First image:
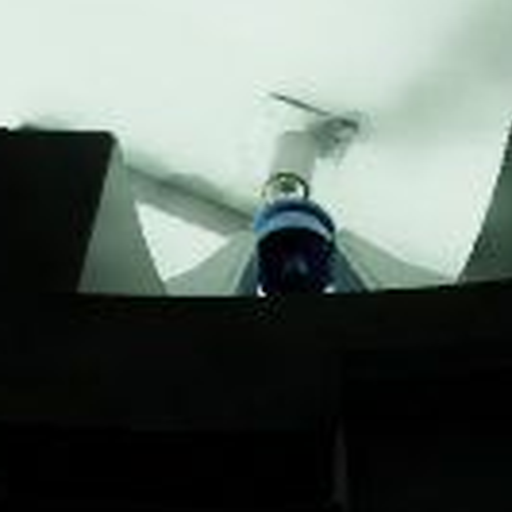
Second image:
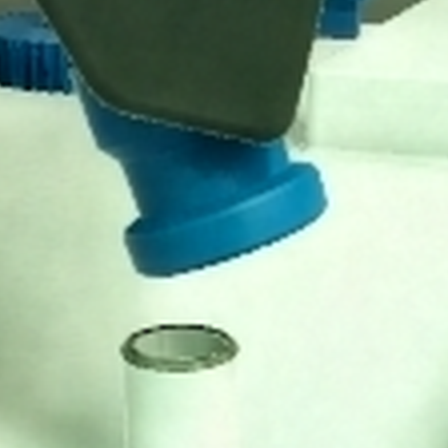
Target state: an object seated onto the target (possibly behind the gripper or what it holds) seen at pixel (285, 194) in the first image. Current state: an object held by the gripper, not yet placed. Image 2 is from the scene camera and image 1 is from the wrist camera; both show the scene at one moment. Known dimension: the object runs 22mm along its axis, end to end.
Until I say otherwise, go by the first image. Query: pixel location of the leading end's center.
(293, 235)
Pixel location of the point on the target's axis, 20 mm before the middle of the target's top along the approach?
(270, 264)
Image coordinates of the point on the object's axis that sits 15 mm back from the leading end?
(294, 265)
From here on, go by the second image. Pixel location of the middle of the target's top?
(179, 342)
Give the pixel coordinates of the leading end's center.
(233, 242)
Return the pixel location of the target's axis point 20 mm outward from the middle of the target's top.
(172, 49)
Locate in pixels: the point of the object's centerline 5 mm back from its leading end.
(209, 174)
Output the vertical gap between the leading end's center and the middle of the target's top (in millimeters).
6.6
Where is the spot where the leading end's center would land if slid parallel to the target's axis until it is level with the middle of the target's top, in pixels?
(233, 331)
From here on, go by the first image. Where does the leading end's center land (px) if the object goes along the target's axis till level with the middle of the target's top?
(298, 213)
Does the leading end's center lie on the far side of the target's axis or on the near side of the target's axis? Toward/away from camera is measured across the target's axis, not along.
far side
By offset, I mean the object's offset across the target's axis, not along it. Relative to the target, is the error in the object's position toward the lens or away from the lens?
Away from the lens
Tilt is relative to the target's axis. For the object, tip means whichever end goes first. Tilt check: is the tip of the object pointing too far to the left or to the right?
left
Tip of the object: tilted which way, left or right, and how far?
3.8° to the left
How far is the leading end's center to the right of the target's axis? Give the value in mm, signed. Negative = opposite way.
2.7
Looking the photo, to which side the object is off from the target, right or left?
Right
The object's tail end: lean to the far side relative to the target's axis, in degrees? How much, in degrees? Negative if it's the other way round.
-19.4
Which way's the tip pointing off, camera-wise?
Away from the camera.
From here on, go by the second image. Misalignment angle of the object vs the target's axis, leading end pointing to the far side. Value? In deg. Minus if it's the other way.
-6.7
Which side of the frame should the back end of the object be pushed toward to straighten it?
Right
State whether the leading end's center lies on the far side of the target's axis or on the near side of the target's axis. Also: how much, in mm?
2.2 mm to the far side
